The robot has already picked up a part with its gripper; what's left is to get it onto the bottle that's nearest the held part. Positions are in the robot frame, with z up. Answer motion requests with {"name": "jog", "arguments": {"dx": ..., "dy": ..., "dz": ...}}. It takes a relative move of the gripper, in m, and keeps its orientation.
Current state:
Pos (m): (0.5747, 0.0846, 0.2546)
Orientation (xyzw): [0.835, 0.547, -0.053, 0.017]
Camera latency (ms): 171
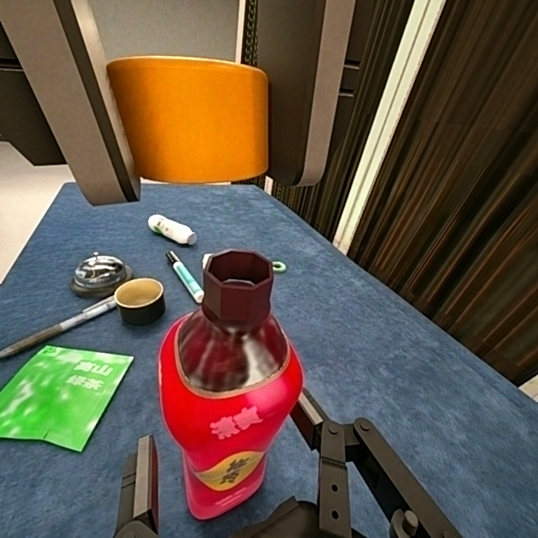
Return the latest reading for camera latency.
171 ms
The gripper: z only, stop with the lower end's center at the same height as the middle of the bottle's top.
{"name": "jog", "arguments": {"dx": 0.0000, "dy": 0.0000, "dz": -0.0316}}
